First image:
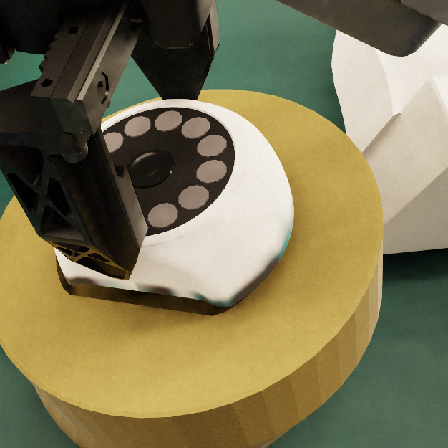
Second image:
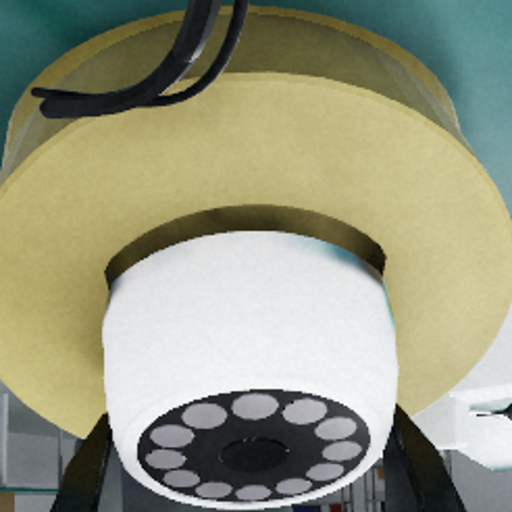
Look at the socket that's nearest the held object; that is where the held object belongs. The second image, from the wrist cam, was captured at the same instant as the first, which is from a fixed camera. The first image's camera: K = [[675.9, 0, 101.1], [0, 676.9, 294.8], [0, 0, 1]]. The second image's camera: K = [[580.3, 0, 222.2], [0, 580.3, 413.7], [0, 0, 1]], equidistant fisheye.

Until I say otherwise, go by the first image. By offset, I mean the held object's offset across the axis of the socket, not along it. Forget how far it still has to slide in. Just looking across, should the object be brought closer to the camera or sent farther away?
farther away
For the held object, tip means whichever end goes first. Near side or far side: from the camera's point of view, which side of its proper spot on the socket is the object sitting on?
Near side
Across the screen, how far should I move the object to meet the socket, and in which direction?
2.3 mm to the left
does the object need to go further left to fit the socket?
yes
